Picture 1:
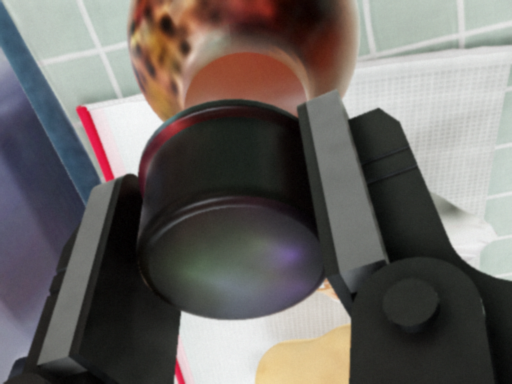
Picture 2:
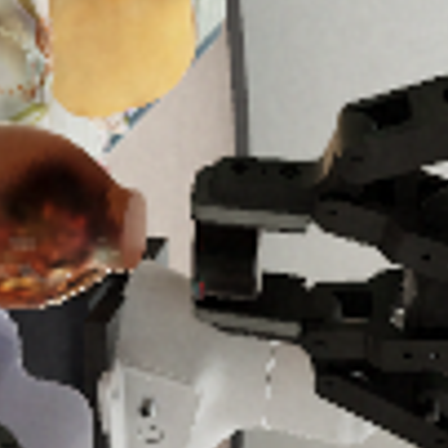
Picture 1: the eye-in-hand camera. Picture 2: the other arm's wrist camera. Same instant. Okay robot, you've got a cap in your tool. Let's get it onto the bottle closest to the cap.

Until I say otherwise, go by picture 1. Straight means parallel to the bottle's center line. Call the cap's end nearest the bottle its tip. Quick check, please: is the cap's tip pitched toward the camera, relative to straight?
Yes
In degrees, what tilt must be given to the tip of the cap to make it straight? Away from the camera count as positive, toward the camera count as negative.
+7°
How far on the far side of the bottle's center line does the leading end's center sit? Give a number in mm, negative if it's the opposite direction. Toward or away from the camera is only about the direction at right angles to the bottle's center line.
1.8
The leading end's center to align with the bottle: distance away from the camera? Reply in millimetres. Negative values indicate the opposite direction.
-1.8
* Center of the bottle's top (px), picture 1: [246, 112]
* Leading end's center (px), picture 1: [233, 177]
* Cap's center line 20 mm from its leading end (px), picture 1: [236, 263]
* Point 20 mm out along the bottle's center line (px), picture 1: [247, 162]
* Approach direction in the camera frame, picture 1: [-0.03, -0.58, 0.81]
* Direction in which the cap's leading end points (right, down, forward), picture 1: [-0.05, -0.68, 0.73]
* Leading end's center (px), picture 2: [199, 245]
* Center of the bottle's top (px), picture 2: [135, 230]
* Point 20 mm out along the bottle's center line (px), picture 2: [192, 238]
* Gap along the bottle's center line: 22.0 mm
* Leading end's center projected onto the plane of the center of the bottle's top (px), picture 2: [137, 237]
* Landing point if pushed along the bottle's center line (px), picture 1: [234, 119]
